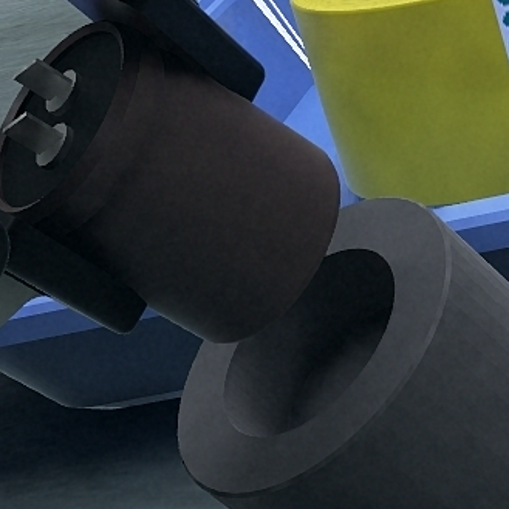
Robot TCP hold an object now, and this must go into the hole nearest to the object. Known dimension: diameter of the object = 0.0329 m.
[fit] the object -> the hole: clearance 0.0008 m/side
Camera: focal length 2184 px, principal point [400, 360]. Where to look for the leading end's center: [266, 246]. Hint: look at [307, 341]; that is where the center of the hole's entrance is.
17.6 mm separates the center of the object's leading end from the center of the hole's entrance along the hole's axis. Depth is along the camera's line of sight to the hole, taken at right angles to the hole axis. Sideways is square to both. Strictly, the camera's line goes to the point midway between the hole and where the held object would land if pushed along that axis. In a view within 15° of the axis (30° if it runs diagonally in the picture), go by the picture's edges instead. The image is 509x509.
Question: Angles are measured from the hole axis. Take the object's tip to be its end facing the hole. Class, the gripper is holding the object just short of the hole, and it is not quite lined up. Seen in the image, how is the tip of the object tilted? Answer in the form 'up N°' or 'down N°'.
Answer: up 8°

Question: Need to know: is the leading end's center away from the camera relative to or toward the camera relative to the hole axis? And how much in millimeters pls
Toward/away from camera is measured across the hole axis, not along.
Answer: Toward, 2.8 mm

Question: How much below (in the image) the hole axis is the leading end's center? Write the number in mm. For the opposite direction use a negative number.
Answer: -6.8
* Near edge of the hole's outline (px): [353, 381]
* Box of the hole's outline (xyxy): [223, 248, 394, 437]
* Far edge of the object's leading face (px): [224, 212]
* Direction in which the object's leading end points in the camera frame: [0.71, 0.43, 0.56]
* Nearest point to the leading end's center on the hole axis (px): [229, 275]
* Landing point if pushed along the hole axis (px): [343, 313]
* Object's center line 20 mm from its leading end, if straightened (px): [172, 165]
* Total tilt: 8°
